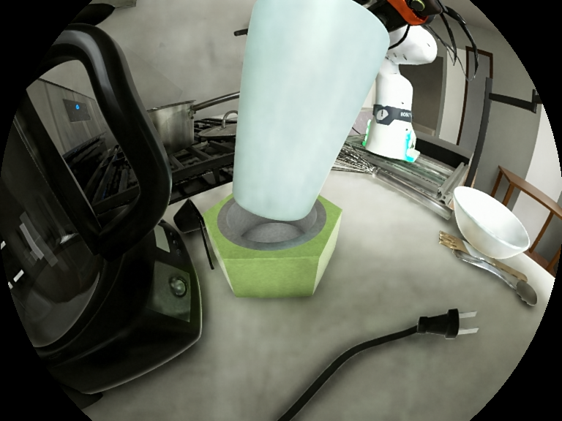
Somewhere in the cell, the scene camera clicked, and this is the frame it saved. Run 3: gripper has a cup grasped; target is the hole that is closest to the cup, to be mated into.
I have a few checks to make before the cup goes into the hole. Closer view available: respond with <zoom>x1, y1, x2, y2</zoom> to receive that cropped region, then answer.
<zoom>80, 0, 420, 340</zoom>
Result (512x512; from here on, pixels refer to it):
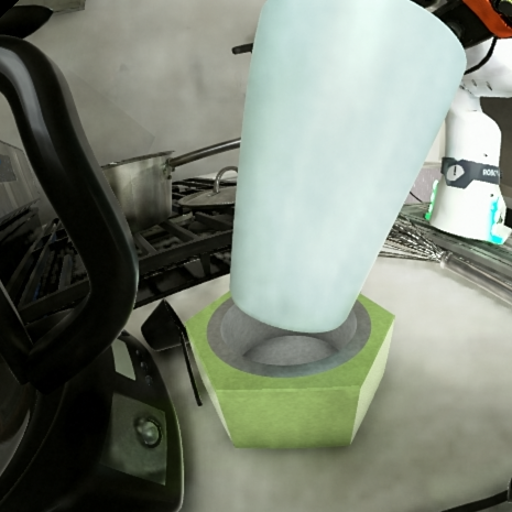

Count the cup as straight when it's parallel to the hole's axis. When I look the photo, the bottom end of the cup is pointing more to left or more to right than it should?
left

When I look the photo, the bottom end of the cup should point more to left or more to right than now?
right

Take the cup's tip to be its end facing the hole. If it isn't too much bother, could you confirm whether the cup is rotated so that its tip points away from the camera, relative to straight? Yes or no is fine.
No

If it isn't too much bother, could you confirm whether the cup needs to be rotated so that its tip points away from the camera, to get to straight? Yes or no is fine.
Yes

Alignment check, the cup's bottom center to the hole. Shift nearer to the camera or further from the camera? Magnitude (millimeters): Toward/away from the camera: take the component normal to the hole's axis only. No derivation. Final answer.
0.1 mm nearer

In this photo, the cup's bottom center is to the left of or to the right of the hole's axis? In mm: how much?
0.4 mm right
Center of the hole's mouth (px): (288, 318)
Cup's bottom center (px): (288, 302)
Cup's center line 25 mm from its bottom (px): (301, 253)
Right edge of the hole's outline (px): (355, 314)
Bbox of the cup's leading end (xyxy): [230, 278, 343, 335]
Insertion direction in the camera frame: [0.02, 0.83, 0.56]
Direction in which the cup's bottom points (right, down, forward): [-0.25, 0.85, 0.45]
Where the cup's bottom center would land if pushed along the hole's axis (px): (289, 318)
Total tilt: 17°
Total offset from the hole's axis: 0.4 mm
